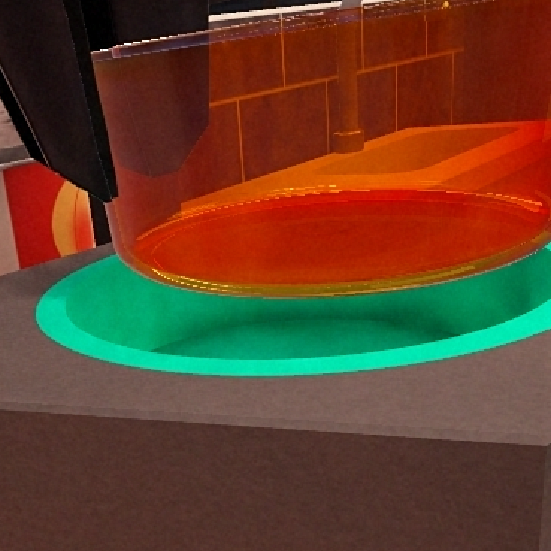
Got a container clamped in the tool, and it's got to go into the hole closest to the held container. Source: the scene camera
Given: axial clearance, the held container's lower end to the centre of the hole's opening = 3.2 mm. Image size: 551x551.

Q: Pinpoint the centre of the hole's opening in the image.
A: (292, 273)

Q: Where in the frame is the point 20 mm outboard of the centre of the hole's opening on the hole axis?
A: (286, 161)

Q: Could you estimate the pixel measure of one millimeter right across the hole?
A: 5.7

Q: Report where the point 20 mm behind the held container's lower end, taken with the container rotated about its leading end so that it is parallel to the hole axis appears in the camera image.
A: (317, 131)

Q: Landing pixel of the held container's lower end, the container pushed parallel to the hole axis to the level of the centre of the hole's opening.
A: (322, 255)

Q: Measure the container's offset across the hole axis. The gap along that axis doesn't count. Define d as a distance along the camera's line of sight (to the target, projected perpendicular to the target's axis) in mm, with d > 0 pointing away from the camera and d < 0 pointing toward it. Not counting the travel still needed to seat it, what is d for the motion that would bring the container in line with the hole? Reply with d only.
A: -10.9

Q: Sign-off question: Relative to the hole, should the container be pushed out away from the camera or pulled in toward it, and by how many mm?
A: In toward the camera, 10.9 mm

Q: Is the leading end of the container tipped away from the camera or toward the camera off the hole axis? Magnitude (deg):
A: Away, 1°

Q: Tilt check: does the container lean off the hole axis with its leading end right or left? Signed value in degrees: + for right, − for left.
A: -1
